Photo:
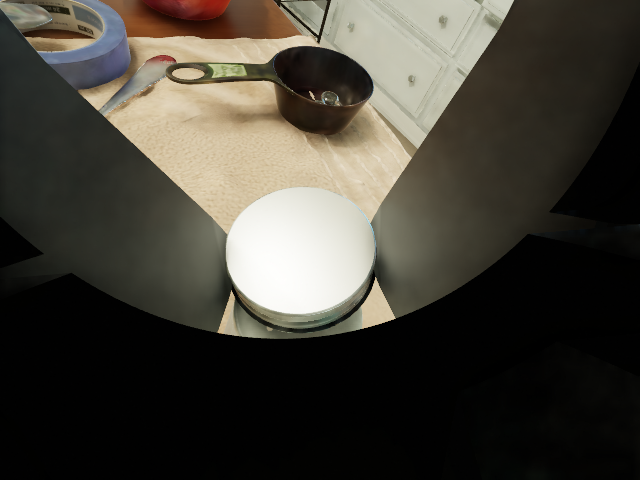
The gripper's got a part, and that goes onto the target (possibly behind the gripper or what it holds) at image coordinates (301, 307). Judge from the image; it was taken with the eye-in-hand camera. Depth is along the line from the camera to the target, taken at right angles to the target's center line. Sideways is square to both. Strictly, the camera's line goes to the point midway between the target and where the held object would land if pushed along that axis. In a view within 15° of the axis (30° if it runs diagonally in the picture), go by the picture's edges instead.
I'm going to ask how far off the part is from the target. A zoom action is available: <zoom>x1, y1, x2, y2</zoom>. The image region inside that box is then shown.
<zoom>170, 150, 450, 430</zoom>
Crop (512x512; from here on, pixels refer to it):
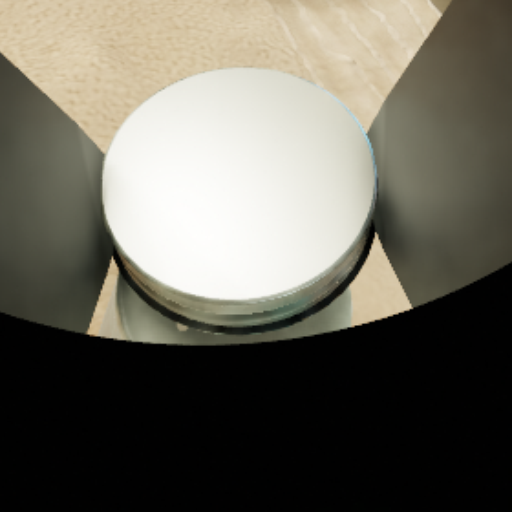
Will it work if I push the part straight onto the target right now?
Not yet. Swing the part's tail end 14° right and 8° to the far side, pivoting on its lower end. Shift the part 5.4 mm right and 10.5 mm to the near side. Then push it straight on.
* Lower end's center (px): (242, 204)
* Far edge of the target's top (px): (280, 197)
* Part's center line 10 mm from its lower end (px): (238, 171)
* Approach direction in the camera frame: [-0.26, 0.56, 0.79]
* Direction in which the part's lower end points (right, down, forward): [0.01, 0.54, 0.84]
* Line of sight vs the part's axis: 30°
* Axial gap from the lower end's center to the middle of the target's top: 6.2 mm
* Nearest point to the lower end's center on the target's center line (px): (248, 271)
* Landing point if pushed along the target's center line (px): (234, 222)
